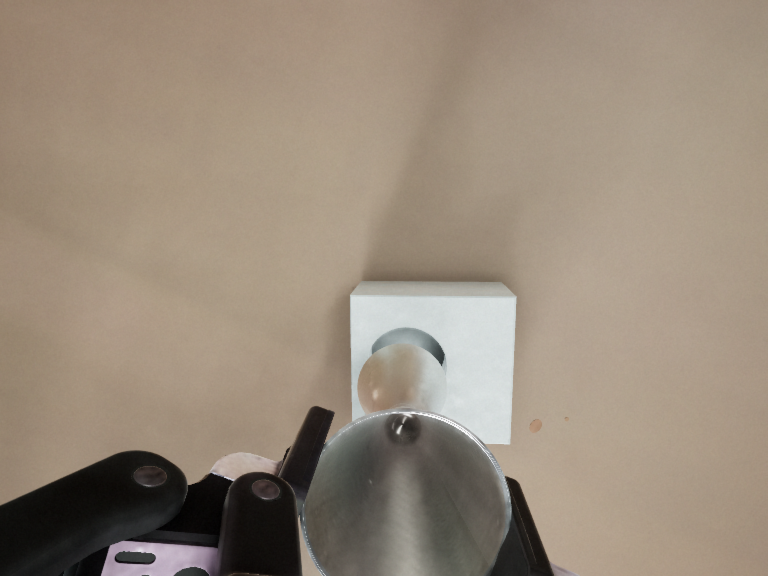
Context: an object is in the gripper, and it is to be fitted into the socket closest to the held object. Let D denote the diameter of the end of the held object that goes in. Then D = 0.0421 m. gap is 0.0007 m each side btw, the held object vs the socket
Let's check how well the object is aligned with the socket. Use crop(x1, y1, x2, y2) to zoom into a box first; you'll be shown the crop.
crop(180, 136, 620, 576)
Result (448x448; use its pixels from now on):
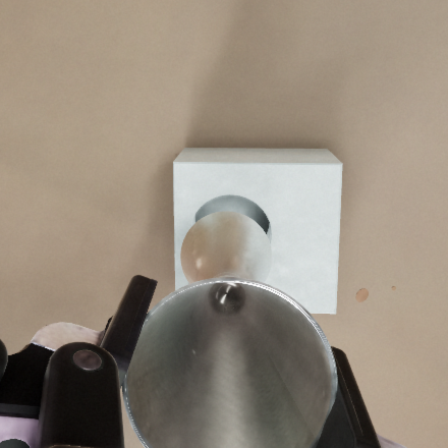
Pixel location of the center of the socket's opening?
(230, 234)
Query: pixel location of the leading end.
(226, 256)
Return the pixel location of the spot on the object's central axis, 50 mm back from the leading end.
(226, 290)
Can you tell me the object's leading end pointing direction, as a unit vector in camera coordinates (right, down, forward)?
[0.03, -0.03, 1.00]
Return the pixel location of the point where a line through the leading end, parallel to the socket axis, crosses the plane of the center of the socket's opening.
(229, 231)
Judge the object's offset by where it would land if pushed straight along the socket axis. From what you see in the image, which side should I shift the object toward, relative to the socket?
The right
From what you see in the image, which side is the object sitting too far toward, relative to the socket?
The left
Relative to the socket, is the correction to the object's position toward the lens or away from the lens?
Away from the lens
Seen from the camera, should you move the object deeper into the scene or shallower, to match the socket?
Deeper
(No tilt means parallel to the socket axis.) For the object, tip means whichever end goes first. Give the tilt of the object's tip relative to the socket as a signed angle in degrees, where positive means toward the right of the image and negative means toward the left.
-2°
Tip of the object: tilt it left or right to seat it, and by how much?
Right by 2°
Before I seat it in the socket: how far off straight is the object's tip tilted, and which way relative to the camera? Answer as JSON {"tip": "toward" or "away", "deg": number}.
{"tip": "away", "deg": 8}
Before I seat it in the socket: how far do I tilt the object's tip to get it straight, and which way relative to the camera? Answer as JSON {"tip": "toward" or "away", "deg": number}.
{"tip": "toward", "deg": 8}
